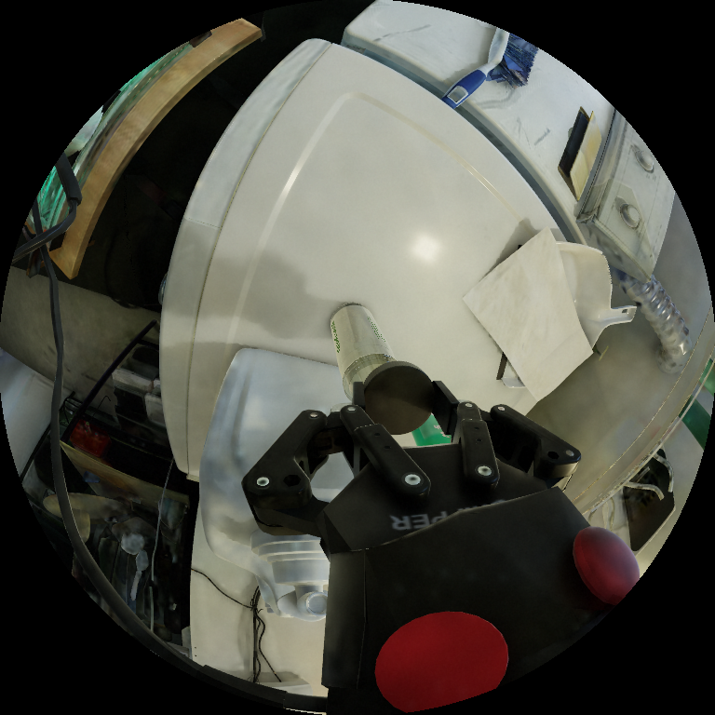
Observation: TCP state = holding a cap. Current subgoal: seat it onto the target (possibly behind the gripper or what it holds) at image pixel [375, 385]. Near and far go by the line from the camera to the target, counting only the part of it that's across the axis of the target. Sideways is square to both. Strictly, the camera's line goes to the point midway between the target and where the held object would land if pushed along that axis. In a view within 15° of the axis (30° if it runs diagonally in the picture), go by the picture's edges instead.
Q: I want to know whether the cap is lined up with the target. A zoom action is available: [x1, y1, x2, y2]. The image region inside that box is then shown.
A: [300, 280, 470, 450]
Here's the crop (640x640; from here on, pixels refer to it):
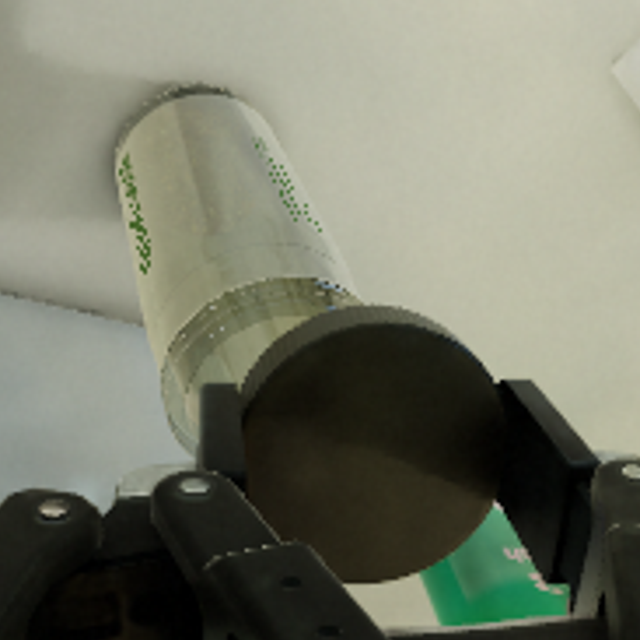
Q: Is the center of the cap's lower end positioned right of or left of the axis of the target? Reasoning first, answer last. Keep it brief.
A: Leading end at (362, 435), target at (282, 398)
Gap along the axis ≈ 12.6 mm
Pushed straight on, it lands at (343, 392)
Its miss has a component of 58.7 px right
Scale that way ≈ 5.08 px/mm
Offset = 58.7 / 5.08 = 11.6 mm
Answer: Right
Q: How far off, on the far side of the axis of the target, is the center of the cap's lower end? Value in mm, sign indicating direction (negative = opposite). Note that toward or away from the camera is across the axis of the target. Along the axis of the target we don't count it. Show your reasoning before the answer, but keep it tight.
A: Leading end at (362, 435), target at (282, 398)
Gap along the axis ≈ 12.6 mm
Pushed straight on, it lands at (343, 392)
Its miss has a component of 17.6 px away from the camera
Scale that way ≈ 3.63 px/mm
Offset = 17.6 / 3.63 = 4.8 mm
Answer: 4.8
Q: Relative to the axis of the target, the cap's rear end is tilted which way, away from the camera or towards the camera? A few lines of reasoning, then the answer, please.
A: If it were straight, the cap would be seen about 48° from end-on
It's seen about 25° from end-on
Its rear end leans 48 - 25 = 23° towards the camera, so its leading end points away from the camera
Answer: Towards
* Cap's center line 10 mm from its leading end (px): (373, 456)
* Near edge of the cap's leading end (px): (314, 314)
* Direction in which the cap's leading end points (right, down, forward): [-0.04, -0.22, 0.97]
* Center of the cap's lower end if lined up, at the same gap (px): (299, 442)
